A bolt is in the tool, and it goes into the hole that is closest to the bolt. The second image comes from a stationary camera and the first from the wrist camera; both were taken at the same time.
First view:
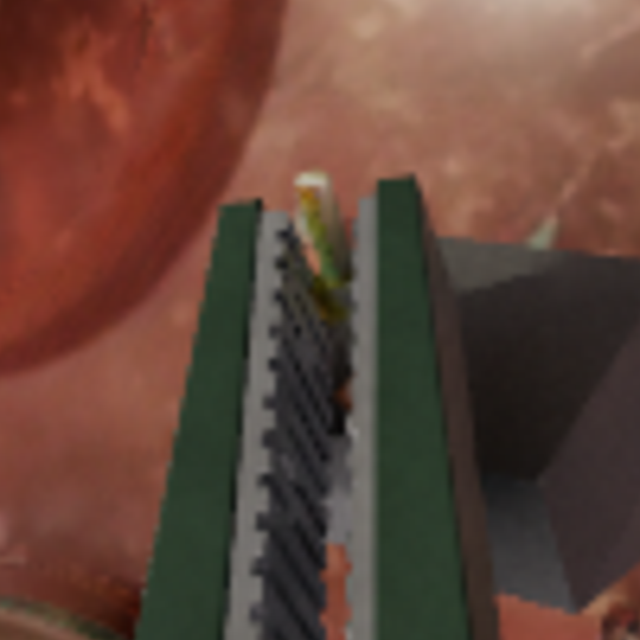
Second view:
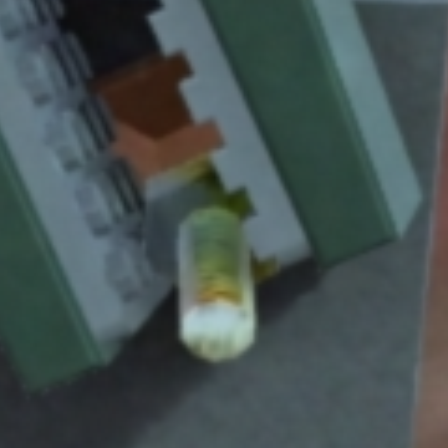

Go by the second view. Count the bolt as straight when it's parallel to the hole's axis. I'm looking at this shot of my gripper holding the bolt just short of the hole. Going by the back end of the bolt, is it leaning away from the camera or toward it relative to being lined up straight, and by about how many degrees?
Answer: Toward the camera, 2°

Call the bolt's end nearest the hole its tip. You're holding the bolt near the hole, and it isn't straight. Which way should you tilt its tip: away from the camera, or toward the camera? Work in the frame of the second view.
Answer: toward

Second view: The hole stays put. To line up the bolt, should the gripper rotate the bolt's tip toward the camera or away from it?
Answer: Rotate the tip 2° toward the camera.

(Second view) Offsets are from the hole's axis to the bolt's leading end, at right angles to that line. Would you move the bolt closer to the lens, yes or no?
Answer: Yes

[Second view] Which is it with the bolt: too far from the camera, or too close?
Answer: Too far from the camera, 1 mm.

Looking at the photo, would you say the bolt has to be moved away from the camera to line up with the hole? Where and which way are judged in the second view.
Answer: No

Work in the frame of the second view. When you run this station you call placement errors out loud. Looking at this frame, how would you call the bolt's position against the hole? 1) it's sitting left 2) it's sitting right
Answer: 2

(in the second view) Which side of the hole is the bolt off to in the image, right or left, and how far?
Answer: Right, 1 mm
